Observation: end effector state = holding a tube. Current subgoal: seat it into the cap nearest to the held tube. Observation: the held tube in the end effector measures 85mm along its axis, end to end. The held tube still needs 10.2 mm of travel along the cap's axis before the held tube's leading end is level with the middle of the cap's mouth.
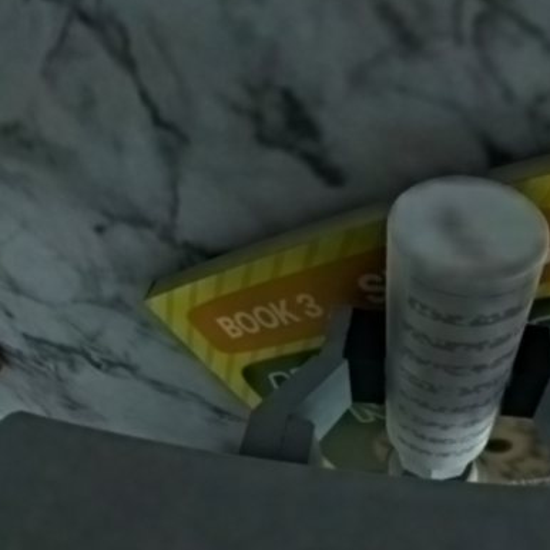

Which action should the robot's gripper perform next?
Tilt the tube's tail end 13 degrees left and 9 degrees away from the camera, pivoting on its leading end. Shift the tube 4 mm left and 2 mm away from the camera. Then guide it straight in.
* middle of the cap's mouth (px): (427, 462)
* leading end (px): (434, 445)
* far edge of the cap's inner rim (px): (415, 431)
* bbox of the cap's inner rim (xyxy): [388, 429, 466, 498]
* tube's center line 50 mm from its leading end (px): (451, 343)
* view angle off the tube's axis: 27 degrees
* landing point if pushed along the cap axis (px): (440, 462)
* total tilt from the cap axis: 15 degrees
